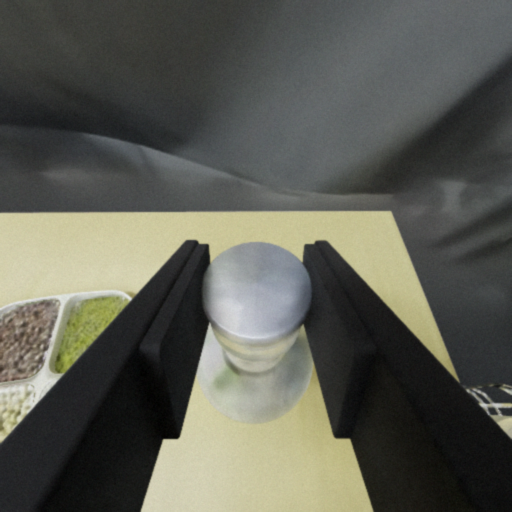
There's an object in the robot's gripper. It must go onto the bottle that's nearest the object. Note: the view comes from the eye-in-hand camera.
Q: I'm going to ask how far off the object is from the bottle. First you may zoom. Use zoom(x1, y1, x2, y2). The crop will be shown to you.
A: zoom(190, 230, 360, 400)
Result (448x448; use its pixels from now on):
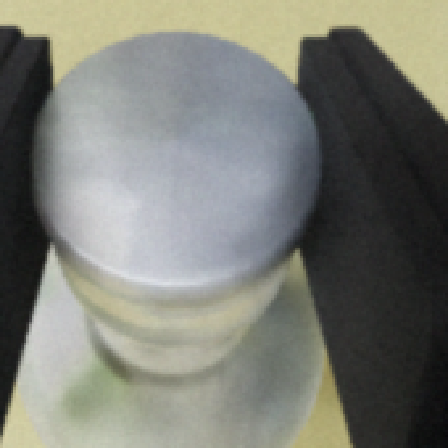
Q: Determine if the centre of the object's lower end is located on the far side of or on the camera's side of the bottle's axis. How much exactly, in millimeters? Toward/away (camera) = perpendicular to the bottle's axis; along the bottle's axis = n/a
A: 0.3 mm to the far side
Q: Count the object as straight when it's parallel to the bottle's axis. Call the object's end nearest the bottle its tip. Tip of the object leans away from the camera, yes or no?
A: No
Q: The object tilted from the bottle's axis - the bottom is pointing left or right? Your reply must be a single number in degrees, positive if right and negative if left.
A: 1
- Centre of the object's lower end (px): [174, 228]
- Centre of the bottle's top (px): [175, 241]
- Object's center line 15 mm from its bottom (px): [175, 174]
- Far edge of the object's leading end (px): [181, 127]
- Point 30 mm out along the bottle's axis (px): [181, 144]
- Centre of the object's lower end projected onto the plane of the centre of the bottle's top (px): [173, 238]
